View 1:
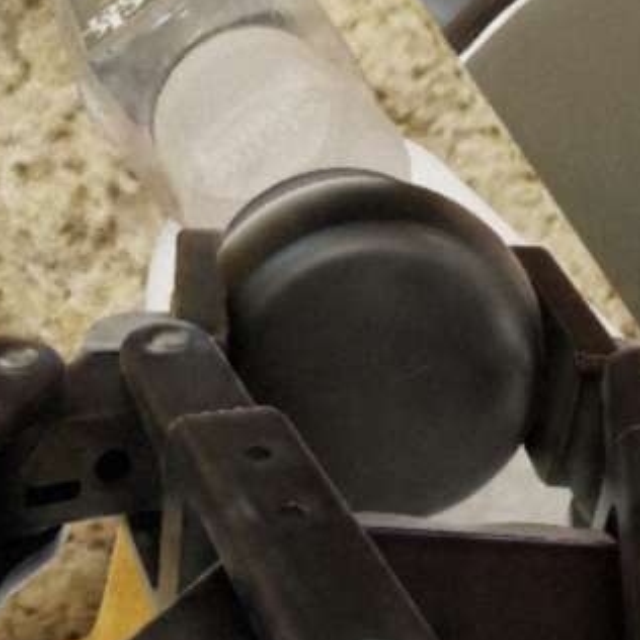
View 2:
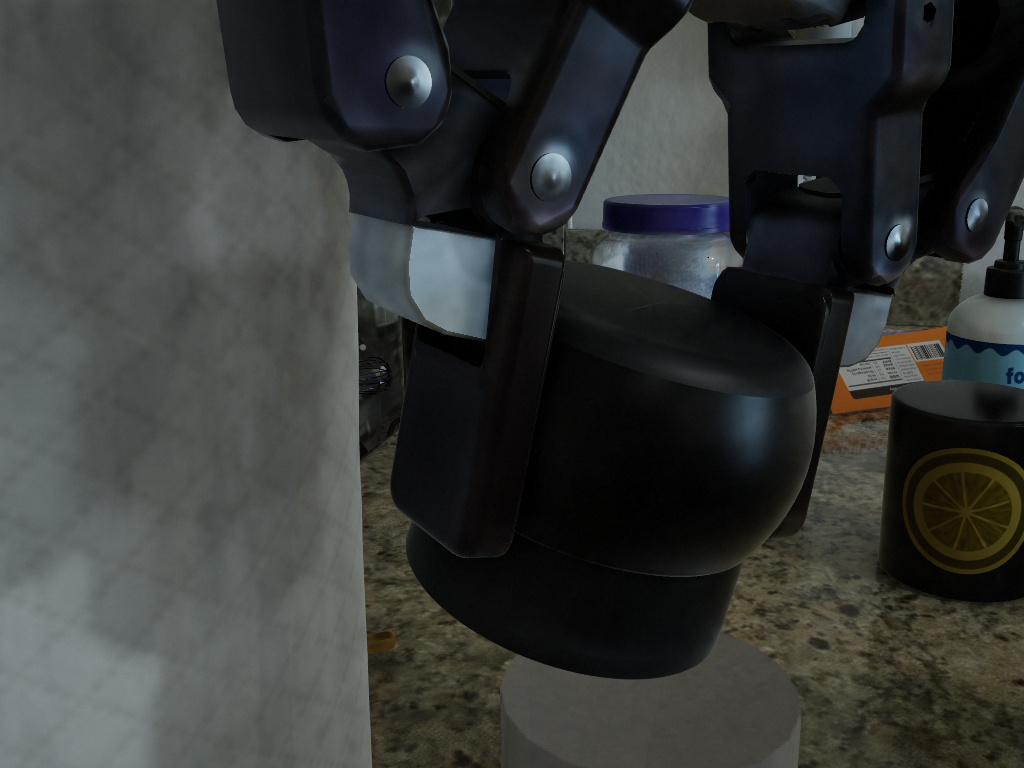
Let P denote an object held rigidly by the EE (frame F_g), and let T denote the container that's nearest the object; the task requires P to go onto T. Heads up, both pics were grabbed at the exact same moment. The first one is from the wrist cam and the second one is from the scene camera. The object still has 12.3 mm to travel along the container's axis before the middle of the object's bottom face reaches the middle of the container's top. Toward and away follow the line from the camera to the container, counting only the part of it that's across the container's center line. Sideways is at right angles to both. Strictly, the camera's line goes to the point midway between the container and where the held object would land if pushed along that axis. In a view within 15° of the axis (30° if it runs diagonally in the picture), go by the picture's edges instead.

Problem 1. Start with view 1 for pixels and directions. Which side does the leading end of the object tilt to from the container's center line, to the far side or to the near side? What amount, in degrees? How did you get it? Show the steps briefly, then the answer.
If it were straight, the object would be seen about 35° from end-on
It's seen about 18° from end-on
Its back end leans 35 - 18 = 17° to the near side, so its leading end points to the far side
Final answer: 17 degrees to the far side

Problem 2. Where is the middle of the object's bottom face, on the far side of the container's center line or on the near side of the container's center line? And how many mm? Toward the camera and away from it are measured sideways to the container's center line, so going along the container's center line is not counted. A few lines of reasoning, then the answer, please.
View 1: leading end at (336, 298), container at (301, 197)
View 2: leading end at (562, 578), container at (648, 687)
Let g be the gap along the axis, d the offset away from view 1's camera, and s the offset to the right in view 1
s ≈ -5.0 mm
In view 1 it looks 18.5 mm out along the axis: 0.48 g + 0.87 d + 0.02 s = 18.5
In view 2 it looks 14.7 mm out along the axis: 0.85 g + 0.12 d - 0.51 s = 14.7
Solving: g = 12.2 mm, d = 14.6 mm
Final answer: 14.6 mm to the far side

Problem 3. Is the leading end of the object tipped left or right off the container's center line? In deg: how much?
2 degrees right
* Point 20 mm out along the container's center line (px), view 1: (335, 244)
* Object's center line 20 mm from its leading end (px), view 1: (352, 334)
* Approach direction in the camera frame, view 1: [-0.14, -0.45, 0.88]
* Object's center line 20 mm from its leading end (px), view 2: (602, 458)
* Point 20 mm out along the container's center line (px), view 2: (651, 557)
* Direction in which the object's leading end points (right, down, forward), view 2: [-0.27, 0.91, 0.31]
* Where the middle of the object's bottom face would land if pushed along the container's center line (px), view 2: (562, 653)
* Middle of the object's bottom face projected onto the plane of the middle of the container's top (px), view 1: (316, 267)
